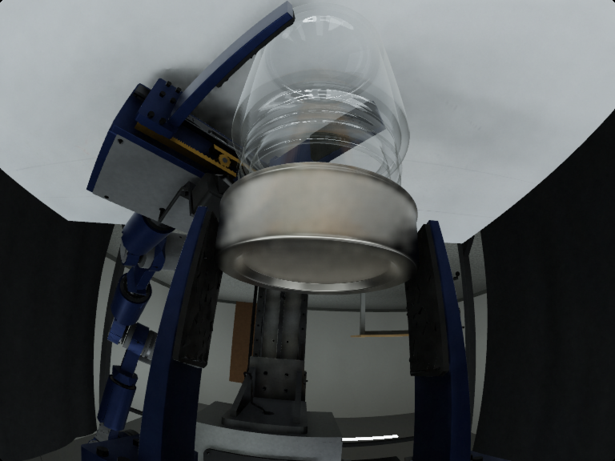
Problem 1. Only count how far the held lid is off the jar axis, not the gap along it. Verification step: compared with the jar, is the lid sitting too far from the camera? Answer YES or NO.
YES
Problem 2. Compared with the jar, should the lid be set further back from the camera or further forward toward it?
Further forward
